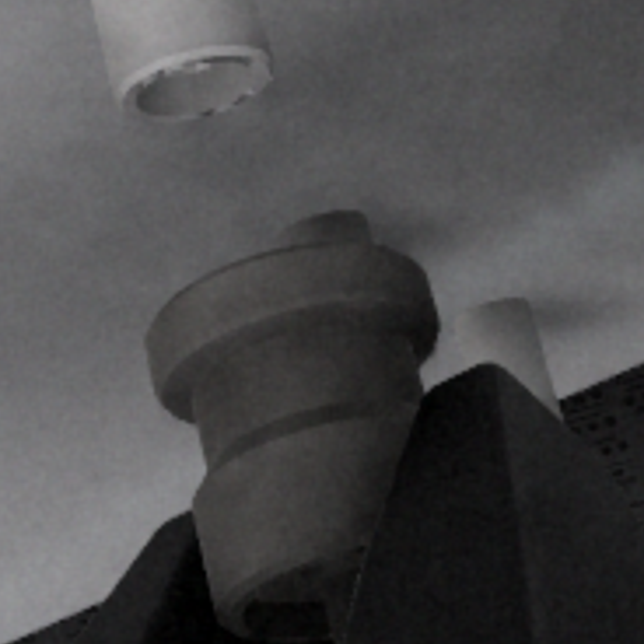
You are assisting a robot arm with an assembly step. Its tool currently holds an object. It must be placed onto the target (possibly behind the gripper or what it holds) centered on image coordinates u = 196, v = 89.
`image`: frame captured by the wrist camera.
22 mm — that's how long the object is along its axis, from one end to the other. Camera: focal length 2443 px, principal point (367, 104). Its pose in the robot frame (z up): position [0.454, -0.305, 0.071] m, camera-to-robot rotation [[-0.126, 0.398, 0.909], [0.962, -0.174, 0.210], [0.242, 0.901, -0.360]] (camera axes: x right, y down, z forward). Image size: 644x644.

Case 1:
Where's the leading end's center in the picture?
(285, 308)
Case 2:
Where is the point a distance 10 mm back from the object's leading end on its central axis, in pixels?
(331, 492)
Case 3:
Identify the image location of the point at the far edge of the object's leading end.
(298, 364)
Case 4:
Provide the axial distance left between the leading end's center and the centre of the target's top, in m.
0.0114
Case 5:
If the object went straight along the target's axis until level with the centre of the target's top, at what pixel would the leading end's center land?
(234, 102)
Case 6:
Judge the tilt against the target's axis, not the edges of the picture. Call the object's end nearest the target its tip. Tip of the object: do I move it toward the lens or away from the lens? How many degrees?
Toward the lens, 8°
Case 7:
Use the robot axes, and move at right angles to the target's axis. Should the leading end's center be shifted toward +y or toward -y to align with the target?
-y
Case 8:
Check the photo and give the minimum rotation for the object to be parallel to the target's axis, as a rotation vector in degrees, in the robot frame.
[-1, 8, 0]
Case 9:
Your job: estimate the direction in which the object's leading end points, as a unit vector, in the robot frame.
[0.13, 0.02, -0.99]
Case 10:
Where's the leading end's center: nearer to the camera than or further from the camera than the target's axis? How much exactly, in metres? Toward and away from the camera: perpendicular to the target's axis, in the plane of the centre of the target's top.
0.0029 m further
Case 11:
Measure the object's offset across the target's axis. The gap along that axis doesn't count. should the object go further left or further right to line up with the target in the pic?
further left
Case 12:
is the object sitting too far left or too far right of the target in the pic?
too far right
